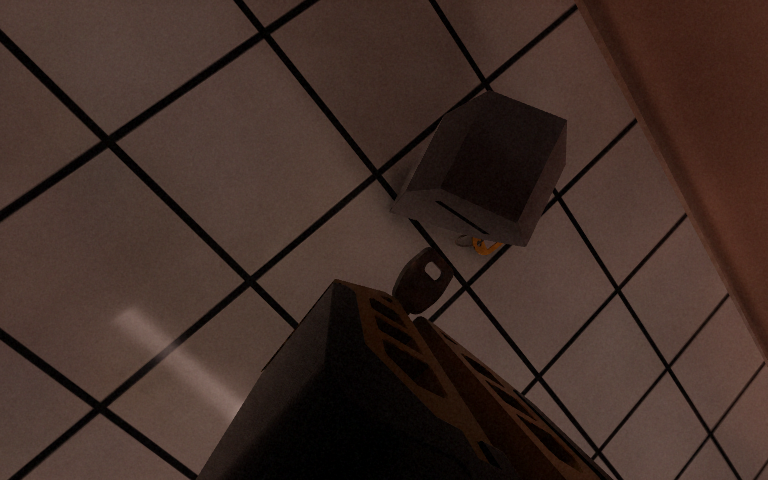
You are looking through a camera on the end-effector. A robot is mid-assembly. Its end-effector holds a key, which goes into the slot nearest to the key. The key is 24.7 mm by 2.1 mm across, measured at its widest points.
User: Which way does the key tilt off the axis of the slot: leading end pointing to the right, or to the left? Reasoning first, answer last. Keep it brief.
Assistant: Leading end at x=442, y=259
20 mm back along its center line: x=408, y=300
If it were straight, that would be at x=418, y=307
The difference has a component of 11.9 px to the left
At about 2.76 px/mm, that's 11.9 / 2.76 = 4.3 mm
Its back end leans asin(4.3 / 20) = 12° that way, so its leading end points to the right
=> right
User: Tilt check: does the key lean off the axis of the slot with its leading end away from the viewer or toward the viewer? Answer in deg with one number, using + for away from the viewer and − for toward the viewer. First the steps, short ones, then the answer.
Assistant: If it were straight, the key would be seen about 85° from end-on
It's seen about 81° from end-on
Its back end leans 85 - 81 = 4° toward the viewer, so its leading end points away from the viewer
=> 4
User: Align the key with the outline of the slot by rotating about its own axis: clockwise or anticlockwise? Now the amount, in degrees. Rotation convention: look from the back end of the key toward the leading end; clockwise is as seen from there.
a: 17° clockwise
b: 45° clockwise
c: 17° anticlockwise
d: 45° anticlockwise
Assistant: c
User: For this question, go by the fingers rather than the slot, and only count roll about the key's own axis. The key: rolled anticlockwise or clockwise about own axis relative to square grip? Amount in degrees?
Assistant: 25° clockwise
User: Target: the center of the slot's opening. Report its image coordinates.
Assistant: x=463, y=218
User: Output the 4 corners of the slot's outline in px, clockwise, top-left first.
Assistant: x=434, y=201, x=440, y=201, x=490, y=234, x=483, y=233
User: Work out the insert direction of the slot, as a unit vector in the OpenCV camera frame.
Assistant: [0.46, -0.89, 0.05]
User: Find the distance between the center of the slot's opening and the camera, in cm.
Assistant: 10.4 cm
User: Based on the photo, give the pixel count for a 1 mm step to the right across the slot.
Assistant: 2.7
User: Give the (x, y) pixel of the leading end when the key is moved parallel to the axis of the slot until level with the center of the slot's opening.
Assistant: x=463, y=218
